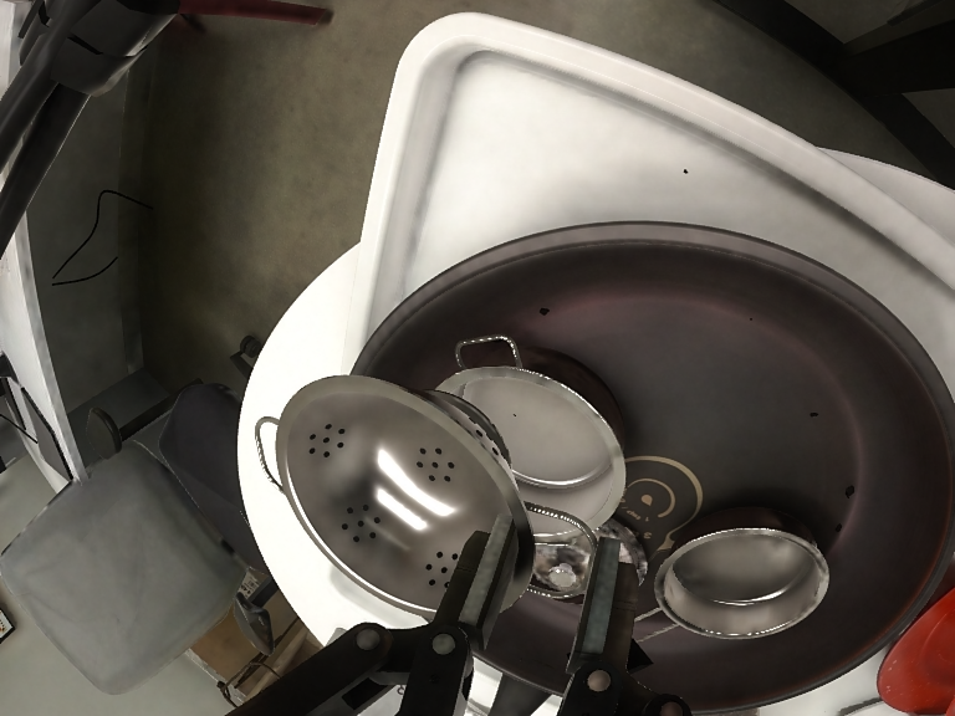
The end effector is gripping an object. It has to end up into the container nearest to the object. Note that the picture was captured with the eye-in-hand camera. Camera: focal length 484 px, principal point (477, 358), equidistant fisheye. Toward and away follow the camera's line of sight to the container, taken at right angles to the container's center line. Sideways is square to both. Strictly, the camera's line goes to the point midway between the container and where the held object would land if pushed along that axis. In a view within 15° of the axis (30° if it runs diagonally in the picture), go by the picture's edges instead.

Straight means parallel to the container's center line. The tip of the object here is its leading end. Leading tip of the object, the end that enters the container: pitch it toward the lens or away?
Toward the lens

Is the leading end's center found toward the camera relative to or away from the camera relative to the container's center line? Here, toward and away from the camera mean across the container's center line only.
Toward

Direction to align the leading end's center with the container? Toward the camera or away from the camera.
Away

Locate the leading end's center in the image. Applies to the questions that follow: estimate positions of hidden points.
(443, 455)

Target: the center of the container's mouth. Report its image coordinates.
(515, 464)

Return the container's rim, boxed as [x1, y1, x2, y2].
[427, 377, 613, 535]

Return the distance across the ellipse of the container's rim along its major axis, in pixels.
198 px

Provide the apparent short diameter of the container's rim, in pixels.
144 px

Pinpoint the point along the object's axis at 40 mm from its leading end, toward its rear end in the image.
(388, 516)

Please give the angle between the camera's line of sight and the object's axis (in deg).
43°

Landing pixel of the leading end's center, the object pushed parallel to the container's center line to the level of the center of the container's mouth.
(477, 412)
